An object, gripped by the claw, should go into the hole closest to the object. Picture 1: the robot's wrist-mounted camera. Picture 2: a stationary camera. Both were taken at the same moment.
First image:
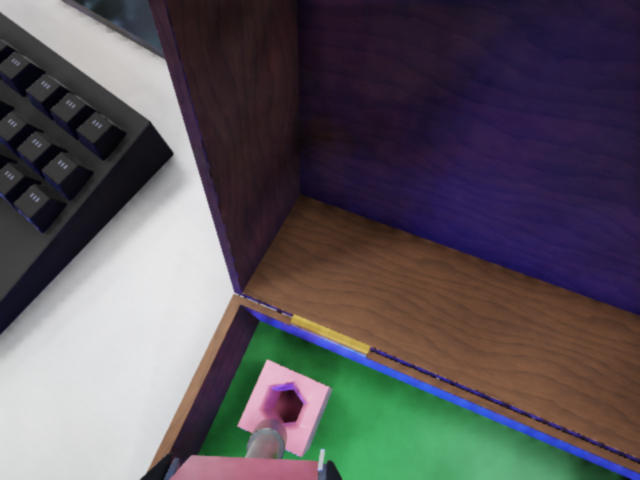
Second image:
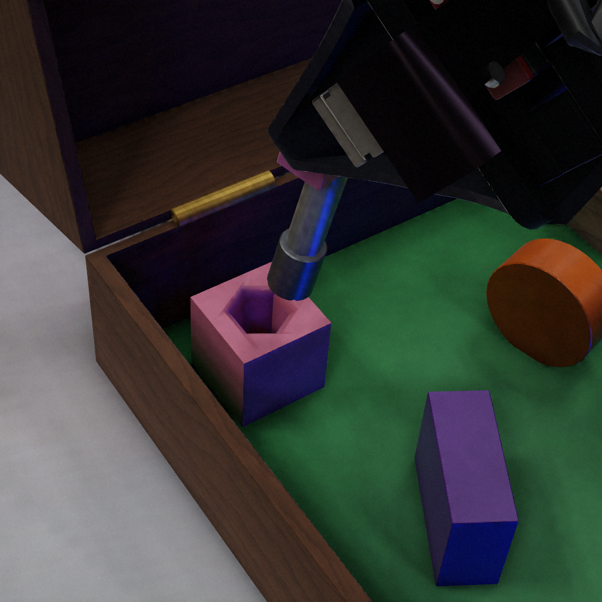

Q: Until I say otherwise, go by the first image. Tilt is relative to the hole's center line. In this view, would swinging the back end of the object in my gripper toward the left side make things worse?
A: No

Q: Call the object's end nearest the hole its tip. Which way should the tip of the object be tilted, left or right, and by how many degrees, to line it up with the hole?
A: Right, 5 degrees

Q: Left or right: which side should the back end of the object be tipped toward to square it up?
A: Left

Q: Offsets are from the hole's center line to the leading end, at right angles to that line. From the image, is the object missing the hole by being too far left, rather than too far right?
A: Yes

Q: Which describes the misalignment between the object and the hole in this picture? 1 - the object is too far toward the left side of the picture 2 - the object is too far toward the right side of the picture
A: 1

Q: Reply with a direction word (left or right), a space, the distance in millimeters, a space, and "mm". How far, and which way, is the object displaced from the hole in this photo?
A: left 1.7 mm

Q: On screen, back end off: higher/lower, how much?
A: Lower, 9°

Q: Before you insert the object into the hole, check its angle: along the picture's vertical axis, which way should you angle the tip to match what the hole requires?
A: Down

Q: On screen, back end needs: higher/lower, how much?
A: Higher, 9°

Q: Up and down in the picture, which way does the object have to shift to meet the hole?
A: Up

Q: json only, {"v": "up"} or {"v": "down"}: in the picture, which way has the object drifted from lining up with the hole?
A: {"v": "down"}
